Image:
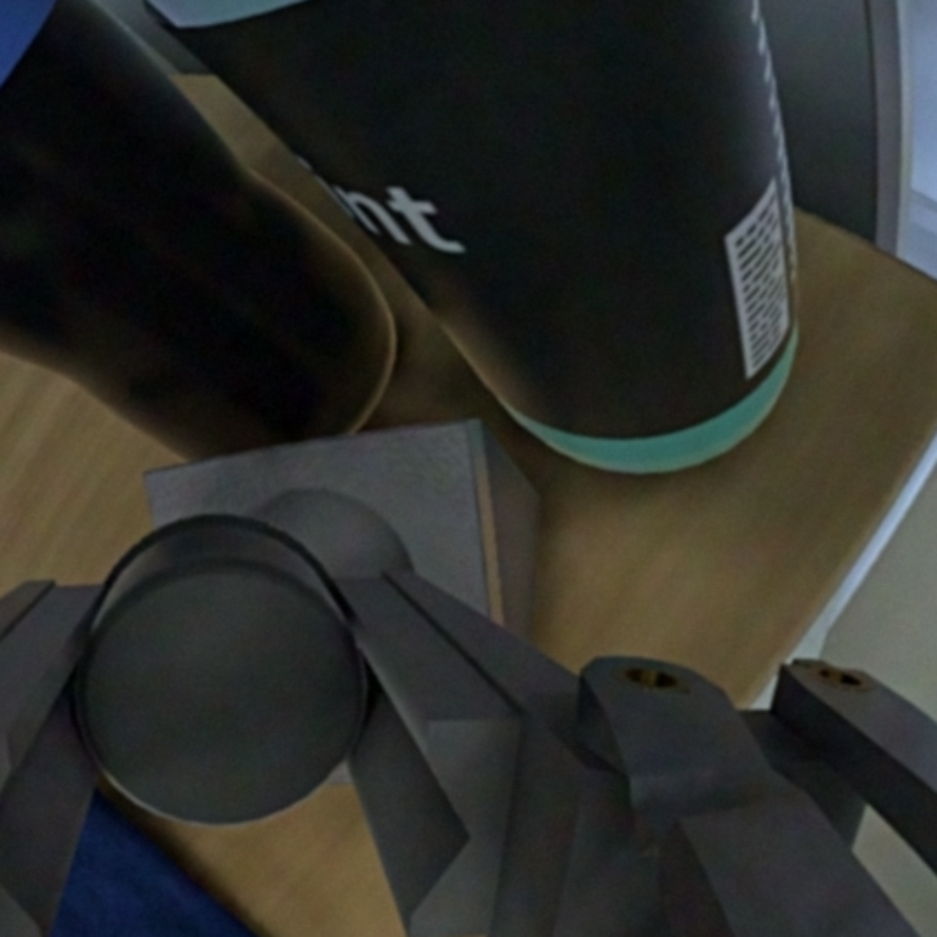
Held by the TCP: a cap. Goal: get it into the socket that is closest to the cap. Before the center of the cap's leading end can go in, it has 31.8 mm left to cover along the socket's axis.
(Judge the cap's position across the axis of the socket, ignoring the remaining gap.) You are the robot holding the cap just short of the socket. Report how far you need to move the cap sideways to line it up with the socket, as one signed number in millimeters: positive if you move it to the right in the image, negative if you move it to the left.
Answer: +5.3 mm
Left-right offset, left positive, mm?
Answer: 5.3 mm
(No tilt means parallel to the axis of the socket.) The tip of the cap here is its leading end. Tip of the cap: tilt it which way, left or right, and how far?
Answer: 23° to the right
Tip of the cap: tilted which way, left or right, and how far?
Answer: 23° to the left
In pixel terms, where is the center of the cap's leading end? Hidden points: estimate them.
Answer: (218,640)
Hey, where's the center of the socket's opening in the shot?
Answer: (311,593)
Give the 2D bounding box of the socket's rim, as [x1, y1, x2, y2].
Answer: [212, 487, 417, 693]
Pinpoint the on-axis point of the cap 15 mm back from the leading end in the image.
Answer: (220,674)
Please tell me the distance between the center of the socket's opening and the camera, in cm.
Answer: 14.1 cm
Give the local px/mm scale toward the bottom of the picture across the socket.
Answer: 5.3
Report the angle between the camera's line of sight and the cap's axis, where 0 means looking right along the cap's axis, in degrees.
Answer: 17 degrees
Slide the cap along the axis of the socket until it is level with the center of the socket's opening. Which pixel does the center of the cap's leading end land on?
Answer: (284,590)
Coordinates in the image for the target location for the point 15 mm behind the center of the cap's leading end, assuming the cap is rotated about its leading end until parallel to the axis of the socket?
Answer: (174,674)
